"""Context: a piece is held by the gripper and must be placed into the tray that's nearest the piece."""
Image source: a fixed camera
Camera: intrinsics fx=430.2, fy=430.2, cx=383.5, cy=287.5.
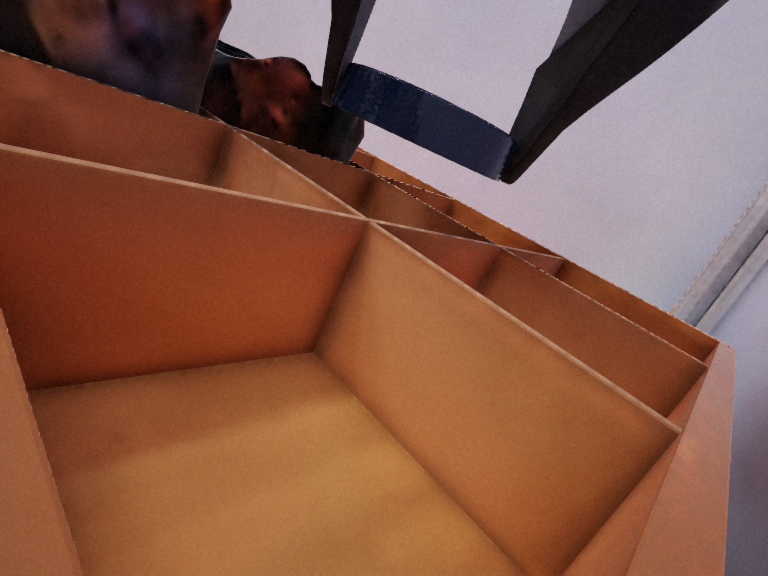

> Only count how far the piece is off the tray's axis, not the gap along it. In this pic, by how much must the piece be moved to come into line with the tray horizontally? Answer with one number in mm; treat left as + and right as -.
+8.6 mm
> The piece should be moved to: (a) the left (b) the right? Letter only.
a
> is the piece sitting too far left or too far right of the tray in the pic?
too far right
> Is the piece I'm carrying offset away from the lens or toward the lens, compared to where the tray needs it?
It's offset toward the lens.
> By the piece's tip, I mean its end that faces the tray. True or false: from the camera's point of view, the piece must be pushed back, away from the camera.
True
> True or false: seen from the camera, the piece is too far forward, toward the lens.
True
